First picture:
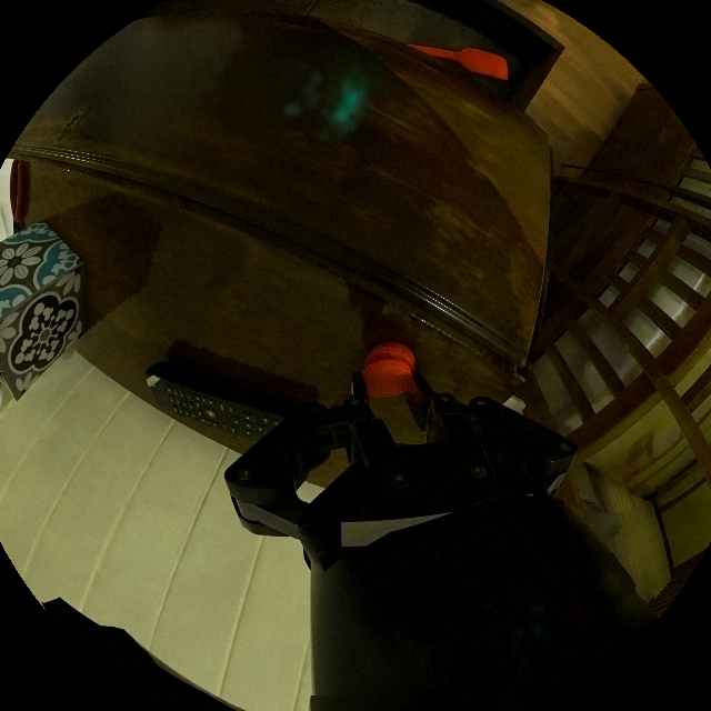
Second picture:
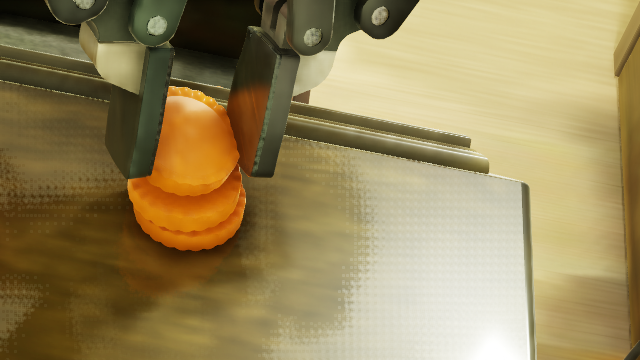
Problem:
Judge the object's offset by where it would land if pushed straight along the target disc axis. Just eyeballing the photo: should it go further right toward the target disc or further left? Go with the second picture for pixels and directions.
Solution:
It should go further right.
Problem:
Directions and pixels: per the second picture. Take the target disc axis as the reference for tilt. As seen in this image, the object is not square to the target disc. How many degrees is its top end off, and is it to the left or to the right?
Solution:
14 degrees, to the right
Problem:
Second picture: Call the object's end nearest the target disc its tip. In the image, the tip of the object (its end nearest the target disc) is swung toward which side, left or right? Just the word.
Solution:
left
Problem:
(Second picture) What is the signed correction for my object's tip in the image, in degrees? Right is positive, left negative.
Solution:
14°
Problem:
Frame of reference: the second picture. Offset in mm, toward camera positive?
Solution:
-2.9 mm
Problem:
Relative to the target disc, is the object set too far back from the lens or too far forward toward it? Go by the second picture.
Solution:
Too far back from the lens, 2.9 mm.
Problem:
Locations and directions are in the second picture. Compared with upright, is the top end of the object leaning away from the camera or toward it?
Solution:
toward
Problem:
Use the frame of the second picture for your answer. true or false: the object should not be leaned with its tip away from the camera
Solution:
true
